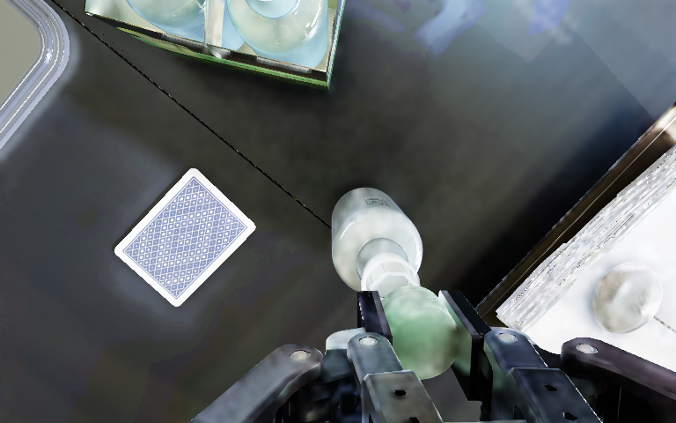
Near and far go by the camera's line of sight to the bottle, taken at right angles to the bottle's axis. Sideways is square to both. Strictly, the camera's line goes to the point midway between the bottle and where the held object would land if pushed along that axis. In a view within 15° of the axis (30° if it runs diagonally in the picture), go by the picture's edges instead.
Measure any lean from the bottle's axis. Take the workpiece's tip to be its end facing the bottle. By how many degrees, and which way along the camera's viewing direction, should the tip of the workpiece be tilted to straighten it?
3° away from the camera

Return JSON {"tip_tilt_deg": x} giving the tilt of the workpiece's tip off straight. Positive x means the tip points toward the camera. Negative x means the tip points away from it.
{"tip_tilt_deg": 3}

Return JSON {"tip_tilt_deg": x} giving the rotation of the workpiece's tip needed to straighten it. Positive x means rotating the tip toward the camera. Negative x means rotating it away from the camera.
{"tip_tilt_deg": -3}

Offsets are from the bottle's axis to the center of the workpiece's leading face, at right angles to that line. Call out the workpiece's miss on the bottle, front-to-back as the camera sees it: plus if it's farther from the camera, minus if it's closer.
+4 mm

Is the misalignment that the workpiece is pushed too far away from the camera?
Yes

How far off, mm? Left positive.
-2 mm

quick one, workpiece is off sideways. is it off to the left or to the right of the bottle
to the right

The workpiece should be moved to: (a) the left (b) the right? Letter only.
a
